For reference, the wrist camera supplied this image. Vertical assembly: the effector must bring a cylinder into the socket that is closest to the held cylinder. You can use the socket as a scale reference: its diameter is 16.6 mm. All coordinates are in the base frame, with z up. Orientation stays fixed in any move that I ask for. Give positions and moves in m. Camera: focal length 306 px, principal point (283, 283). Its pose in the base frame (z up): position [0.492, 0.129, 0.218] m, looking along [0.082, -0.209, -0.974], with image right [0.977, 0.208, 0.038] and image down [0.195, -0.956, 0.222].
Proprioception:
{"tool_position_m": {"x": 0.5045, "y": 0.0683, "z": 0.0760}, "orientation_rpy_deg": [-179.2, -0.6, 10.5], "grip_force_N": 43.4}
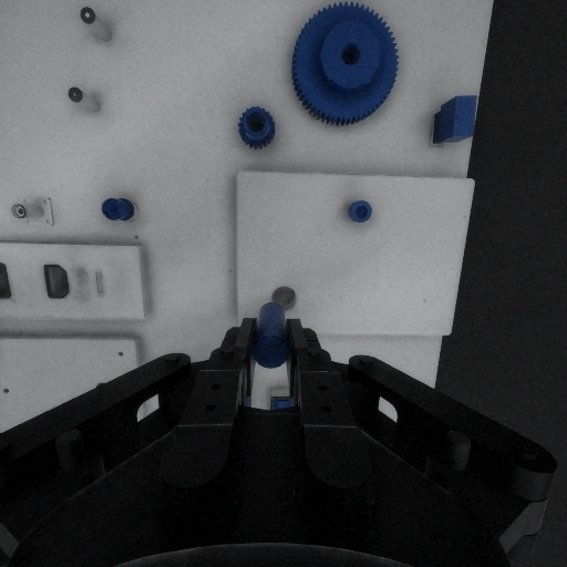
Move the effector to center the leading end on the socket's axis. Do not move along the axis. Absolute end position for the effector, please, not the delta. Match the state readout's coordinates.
{"x": 0.5118, "y": 0.0737, "z": 0.0760}
